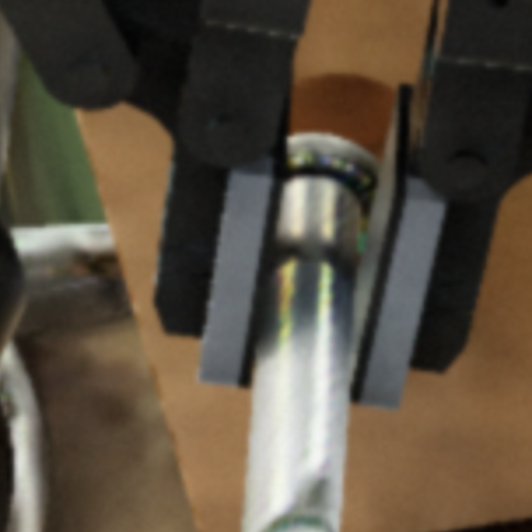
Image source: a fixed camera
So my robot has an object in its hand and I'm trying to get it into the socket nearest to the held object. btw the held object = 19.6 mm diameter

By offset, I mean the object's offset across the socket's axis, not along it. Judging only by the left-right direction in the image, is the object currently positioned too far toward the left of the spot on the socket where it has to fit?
Yes

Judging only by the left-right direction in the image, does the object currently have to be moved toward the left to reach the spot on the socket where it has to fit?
No

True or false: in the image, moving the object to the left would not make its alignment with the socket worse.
False

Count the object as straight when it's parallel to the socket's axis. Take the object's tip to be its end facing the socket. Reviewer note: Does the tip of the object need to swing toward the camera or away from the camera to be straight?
The tip needs to swing 8° away from the camera.

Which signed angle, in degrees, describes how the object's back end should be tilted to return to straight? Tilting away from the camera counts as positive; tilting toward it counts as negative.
-8°

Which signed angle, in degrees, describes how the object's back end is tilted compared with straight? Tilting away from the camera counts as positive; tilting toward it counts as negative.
+8°

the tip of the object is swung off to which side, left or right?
right

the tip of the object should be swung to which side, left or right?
left

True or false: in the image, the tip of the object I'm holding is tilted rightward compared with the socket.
True

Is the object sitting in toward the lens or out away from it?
in

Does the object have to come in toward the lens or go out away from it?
out
